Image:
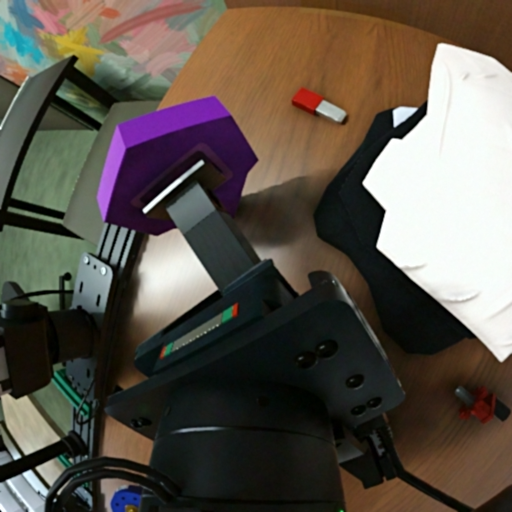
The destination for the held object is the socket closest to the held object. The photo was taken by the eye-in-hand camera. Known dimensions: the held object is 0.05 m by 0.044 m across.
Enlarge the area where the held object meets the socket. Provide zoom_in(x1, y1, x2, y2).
zoom_in(80, 80, 310, 310)
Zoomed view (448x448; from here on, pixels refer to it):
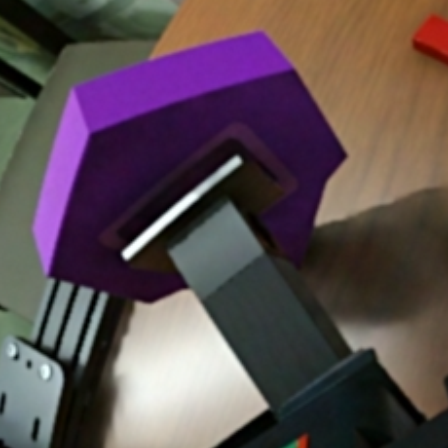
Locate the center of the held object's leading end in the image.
(203, 213)
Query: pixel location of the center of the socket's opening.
(205, 208)
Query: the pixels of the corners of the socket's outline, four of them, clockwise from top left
(112, 235), (233, 133), (287, 188), (185, 266)
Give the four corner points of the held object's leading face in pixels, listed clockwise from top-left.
(117, 252), (239, 148), (279, 184), (179, 263)
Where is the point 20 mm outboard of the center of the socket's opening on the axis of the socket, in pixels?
(228, 251)
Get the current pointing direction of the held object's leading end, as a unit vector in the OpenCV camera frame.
[-0.57, -0.82, 0.03]
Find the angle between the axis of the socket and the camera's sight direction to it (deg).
56°
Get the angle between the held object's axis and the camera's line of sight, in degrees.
67°
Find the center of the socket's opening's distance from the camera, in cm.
17.7 cm
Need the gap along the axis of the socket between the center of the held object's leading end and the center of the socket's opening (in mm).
4.3 mm
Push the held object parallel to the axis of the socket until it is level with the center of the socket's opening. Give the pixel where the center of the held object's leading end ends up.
(199, 204)
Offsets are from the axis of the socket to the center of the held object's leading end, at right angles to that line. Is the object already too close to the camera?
Yes
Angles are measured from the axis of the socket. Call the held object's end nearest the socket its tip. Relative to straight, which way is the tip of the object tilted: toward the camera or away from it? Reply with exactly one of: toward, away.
toward
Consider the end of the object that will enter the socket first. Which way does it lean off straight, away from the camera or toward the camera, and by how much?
Toward the camera, 10°
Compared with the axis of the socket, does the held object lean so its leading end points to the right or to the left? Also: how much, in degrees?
Left, 5°
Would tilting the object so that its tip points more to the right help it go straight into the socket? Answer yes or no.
yes
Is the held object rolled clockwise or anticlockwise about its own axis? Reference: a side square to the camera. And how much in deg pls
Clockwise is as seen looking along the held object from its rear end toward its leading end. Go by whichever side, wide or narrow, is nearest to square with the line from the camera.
Anticlockwise, 14°
